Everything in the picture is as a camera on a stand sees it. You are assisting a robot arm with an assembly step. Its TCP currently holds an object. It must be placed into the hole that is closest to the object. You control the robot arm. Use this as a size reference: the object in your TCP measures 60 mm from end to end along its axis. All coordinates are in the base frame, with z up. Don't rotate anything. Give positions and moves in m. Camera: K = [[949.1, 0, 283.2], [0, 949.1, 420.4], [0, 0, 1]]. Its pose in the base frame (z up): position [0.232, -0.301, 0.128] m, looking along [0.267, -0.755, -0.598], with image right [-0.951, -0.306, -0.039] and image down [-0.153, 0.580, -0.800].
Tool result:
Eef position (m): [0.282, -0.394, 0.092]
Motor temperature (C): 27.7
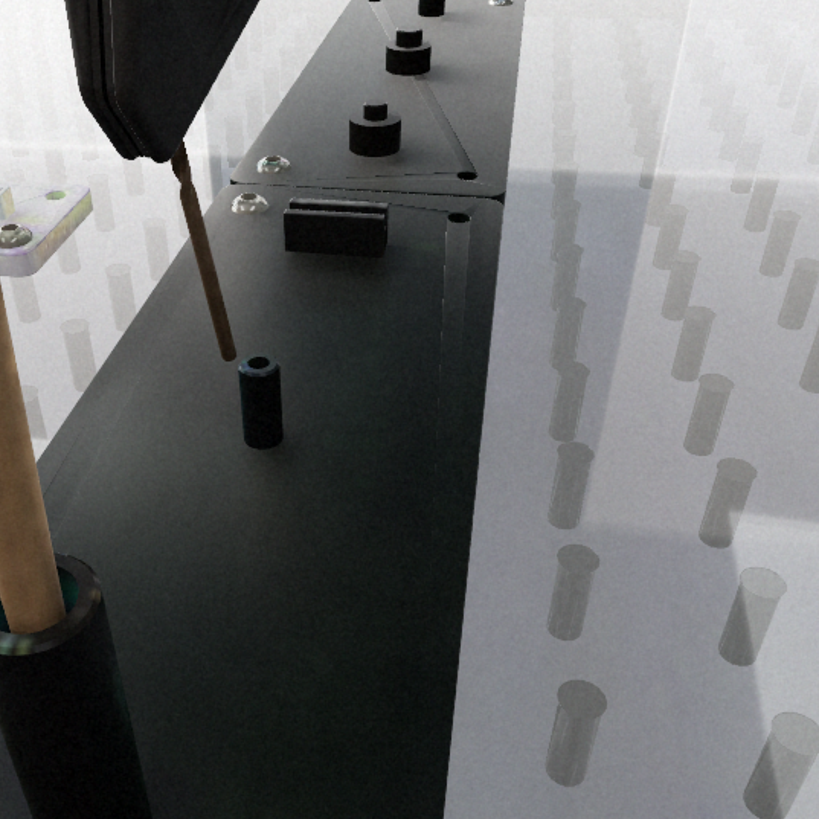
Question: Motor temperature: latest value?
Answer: 27.7 C

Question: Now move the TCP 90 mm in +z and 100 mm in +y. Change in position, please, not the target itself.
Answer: [0.000, 0.100, 0.090]
